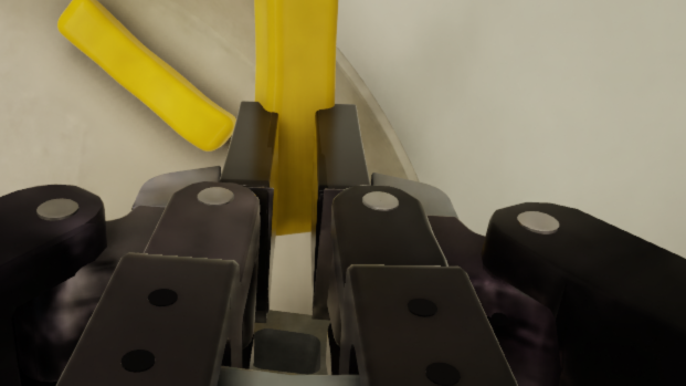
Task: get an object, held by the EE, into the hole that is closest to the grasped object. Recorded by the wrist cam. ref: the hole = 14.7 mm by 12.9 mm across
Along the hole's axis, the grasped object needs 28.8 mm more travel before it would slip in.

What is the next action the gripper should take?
Tilt the object's tail end 7° right and 6° closer to the camera, pivoting on its leading end. Turn it 21° clockwise, as seen from its tail end. Move the object 3.6 mm right. Then guide it straight in.
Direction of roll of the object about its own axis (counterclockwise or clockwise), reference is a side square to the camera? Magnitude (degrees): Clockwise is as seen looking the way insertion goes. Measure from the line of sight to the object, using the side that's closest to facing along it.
counterclockwise, 22°
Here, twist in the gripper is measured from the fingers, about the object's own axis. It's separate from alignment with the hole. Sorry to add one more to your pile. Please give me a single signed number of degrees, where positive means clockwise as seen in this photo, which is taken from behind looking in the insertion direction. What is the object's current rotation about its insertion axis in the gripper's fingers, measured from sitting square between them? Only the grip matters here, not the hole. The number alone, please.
-23
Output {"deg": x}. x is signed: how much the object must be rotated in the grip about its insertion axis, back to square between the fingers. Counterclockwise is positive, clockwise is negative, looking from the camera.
{"deg": -23}
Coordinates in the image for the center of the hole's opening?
(286, 350)
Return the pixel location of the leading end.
(288, 228)
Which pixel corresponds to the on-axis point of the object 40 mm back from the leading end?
(294, 17)
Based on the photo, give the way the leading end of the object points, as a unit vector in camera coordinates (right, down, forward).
[-0.02, 0.95, 0.31]
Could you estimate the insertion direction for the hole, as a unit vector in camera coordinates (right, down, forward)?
[-0.13, 0.90, 0.42]
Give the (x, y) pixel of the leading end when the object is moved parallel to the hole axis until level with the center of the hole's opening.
(268, 348)
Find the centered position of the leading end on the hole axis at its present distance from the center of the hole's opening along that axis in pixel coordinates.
(306, 231)
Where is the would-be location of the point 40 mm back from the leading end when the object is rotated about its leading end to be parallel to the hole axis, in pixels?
(321, 25)
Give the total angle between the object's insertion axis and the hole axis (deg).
9°
